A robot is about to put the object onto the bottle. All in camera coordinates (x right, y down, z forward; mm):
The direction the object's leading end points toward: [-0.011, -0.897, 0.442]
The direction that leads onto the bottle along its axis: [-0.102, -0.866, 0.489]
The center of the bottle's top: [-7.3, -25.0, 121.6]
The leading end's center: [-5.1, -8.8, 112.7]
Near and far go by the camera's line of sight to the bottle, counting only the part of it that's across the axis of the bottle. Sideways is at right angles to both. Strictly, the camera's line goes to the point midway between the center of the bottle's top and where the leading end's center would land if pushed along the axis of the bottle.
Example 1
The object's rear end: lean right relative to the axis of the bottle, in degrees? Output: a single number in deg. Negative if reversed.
-5

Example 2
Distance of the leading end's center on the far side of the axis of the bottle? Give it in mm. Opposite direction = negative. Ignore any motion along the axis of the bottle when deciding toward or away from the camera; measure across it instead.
0.2

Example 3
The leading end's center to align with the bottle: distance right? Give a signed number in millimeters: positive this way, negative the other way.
-0.3

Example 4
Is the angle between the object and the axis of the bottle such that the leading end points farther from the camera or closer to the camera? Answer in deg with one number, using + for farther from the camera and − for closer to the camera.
-3
